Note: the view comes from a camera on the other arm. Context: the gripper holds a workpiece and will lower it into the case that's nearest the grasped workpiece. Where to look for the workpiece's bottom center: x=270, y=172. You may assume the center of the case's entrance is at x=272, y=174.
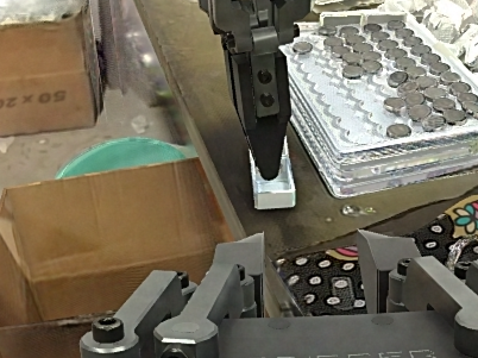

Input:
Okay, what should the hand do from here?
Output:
Tilt the workpiece's tail end 6° right and 7° closer to the camera, pivoting on its bottom. Shift the workpiece 2.3 mm farther from the camera. Then guide it straight in.
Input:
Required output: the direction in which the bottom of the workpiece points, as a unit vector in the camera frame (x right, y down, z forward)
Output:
[0.11, 0.91, 0.39]
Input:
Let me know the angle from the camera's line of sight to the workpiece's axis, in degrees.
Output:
62°
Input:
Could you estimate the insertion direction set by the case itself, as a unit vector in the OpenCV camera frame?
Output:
[0.00, 0.86, 0.50]
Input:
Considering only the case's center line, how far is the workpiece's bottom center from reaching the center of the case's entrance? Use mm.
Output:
2.9 mm
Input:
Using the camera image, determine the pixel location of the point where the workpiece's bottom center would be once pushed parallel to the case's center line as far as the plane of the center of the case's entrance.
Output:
x=270, y=177
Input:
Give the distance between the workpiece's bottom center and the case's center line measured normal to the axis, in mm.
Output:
2.5 mm
